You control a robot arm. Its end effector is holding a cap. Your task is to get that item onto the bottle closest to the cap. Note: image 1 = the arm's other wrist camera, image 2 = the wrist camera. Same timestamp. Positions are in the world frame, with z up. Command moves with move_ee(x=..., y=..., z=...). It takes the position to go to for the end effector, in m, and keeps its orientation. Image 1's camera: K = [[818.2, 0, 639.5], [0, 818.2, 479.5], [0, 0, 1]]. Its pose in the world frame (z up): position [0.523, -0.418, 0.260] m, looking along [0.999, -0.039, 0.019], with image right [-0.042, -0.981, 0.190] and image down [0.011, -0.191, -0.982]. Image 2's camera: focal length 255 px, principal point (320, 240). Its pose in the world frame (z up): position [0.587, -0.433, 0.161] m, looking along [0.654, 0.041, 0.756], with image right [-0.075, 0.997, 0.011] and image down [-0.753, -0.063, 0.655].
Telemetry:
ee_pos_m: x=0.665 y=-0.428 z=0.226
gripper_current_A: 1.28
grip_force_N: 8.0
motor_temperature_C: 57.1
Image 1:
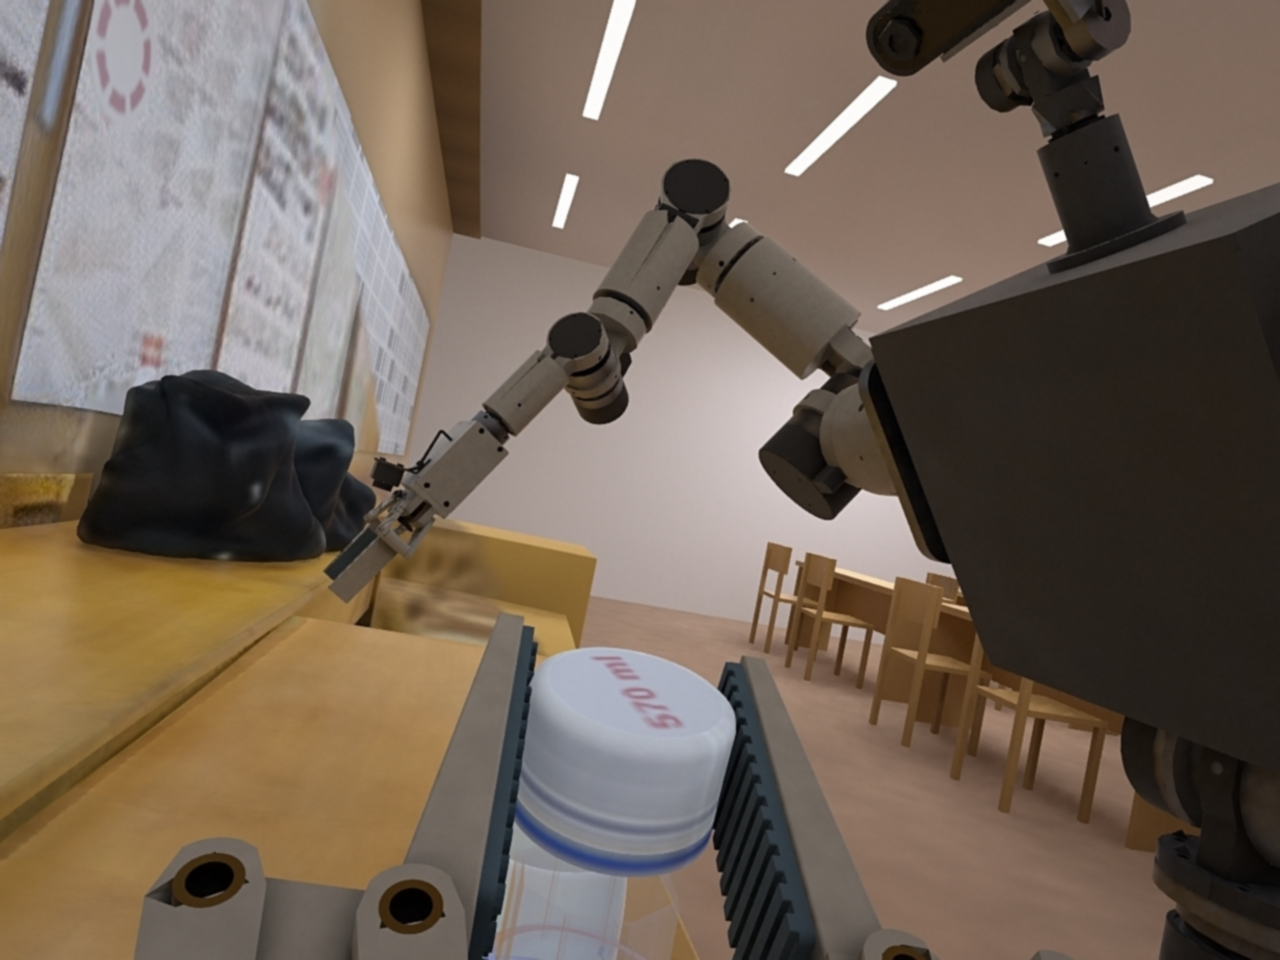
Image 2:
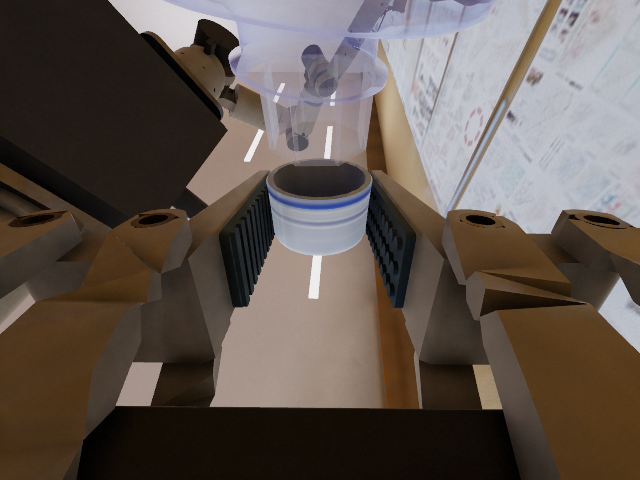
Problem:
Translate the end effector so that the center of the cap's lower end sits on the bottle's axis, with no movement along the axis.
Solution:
move_ee(x=0.665, y=-0.428, z=0.226)

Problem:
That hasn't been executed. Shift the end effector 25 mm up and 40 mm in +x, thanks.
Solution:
move_ee(x=0.705, y=-0.428, z=0.251)
